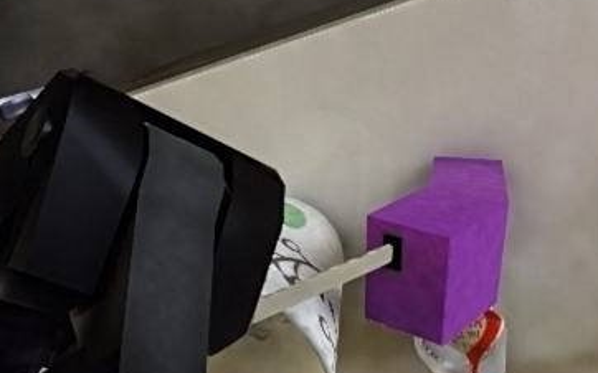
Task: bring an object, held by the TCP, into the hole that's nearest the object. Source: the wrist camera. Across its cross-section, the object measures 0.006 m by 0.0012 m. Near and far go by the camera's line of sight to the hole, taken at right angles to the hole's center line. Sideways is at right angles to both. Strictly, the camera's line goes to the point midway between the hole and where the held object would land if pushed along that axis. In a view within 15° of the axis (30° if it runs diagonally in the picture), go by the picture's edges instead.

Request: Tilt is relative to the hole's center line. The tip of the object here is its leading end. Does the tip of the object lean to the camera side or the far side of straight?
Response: It leans to the far side, by 2°.
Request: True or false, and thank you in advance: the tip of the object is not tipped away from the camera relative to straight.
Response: False
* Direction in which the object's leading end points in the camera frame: [0.60, -0.31, 0.73]
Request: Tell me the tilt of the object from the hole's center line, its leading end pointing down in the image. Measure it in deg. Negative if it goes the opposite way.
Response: 4
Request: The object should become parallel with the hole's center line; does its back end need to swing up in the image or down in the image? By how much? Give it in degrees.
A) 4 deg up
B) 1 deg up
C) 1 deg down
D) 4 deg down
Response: D
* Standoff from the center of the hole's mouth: 5.9 mm
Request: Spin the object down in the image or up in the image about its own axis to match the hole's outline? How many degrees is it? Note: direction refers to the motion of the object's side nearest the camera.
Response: Hard to tell from this view: probably between 9 deg up and 19 deg down. A closer look or another angle would help.
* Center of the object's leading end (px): [391, 252]
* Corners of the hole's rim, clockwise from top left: [383, 233], [402, 238], [400, 271], [382, 266]
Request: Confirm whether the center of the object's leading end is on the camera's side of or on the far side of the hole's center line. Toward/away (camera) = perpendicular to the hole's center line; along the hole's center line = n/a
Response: Camera's side
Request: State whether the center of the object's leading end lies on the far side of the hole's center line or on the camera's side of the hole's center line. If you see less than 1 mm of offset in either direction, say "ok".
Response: Camera's side
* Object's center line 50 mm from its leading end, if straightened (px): [287, 311]
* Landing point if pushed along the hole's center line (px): [401, 246]
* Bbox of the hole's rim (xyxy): [382, 233, 402, 271]
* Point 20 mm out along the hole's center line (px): [356, 273]
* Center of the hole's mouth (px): [392, 252]
